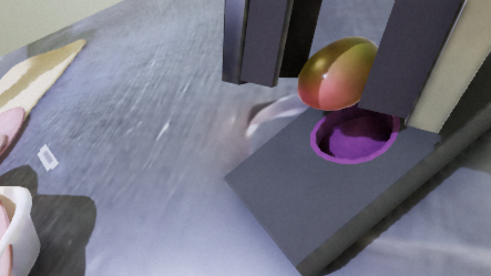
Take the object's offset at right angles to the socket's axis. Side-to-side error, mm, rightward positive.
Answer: -2 mm
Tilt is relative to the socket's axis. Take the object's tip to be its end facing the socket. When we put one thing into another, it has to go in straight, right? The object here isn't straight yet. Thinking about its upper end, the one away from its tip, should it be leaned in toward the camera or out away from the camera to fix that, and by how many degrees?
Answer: Out away from the camera, 4 degrees.
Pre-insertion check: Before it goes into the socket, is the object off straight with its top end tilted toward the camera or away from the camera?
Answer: Its top end is tilted 4° toward the camera.
